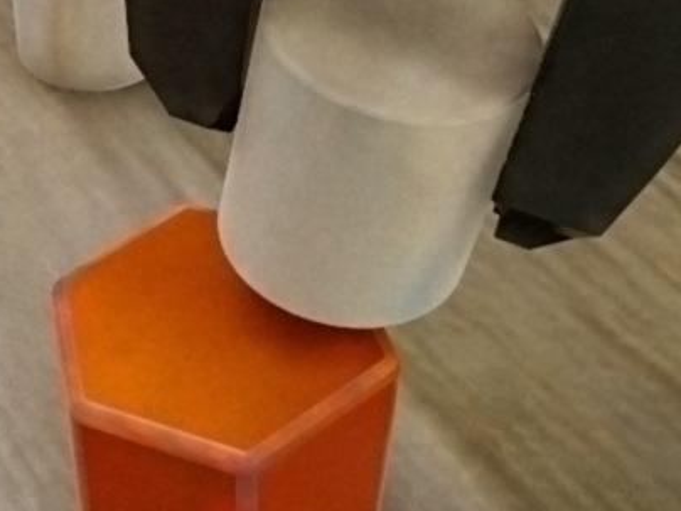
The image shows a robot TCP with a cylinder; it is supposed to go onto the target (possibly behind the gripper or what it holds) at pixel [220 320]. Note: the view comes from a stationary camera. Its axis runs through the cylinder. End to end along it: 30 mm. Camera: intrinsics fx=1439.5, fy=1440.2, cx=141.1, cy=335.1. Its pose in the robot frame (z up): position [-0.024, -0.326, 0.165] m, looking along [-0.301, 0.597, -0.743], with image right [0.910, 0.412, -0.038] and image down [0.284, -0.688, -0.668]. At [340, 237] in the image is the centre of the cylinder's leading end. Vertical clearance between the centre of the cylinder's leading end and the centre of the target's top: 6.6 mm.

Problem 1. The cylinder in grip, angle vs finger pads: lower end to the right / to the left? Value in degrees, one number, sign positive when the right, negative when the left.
+1
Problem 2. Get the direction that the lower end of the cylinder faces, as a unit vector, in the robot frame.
[-0.13, -0.04, -0.99]
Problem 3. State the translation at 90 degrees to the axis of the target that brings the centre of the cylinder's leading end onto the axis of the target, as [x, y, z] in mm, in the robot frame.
[-10.1, -11.7, 0.0]
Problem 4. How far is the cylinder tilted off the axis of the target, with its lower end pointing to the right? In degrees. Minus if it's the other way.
-8
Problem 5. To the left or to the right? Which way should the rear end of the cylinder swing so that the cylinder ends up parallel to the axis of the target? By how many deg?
left, 8°
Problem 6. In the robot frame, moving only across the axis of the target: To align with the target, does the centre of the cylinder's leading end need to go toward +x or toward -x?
-x
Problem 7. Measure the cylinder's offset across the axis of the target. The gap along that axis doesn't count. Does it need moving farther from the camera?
No.
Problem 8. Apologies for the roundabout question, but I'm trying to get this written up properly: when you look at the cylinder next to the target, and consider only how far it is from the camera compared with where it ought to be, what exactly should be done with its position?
Move it closer to the camera
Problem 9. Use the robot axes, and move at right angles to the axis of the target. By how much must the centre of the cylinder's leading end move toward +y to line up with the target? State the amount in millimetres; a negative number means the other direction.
-11.7
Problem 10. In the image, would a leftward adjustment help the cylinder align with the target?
Yes
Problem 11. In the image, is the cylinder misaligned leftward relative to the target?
No
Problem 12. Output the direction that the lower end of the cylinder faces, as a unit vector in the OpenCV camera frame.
[-0.09, 0.66, 0.75]
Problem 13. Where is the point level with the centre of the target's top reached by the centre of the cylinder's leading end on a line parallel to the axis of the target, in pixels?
[337, 277]
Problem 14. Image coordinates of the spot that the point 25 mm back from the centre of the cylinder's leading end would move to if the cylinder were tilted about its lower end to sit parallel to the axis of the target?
[356, 62]
